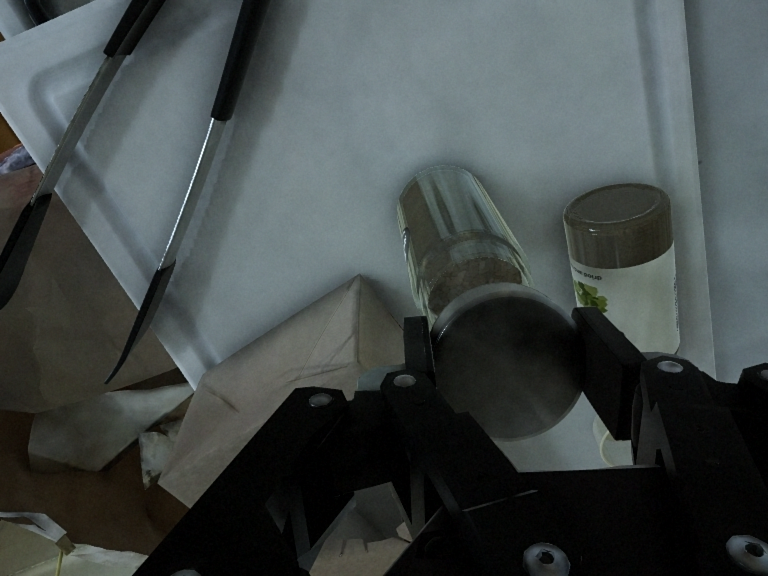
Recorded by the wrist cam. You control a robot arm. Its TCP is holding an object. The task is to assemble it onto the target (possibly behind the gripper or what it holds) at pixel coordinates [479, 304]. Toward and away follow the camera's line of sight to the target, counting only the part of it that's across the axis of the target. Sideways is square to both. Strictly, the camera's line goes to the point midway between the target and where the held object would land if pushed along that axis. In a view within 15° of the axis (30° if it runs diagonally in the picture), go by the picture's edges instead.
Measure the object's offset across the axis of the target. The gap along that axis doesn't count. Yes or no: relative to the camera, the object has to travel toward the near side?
Yes
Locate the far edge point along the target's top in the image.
x=496, y=346
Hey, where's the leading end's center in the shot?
x=499, y=355
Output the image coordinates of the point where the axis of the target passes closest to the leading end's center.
x=497, y=349
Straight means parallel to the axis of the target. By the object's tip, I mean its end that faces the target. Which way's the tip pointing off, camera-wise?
Away from the camera.
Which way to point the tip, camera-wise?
Toward the camera.
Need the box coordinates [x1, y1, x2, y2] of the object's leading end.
[425, 281, 574, 425]
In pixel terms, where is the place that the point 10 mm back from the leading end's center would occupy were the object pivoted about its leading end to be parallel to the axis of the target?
x=508, y=375
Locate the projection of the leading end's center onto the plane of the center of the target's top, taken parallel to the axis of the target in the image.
x=481, y=309
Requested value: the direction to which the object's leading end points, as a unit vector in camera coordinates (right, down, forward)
[0.01, -0.18, 0.98]
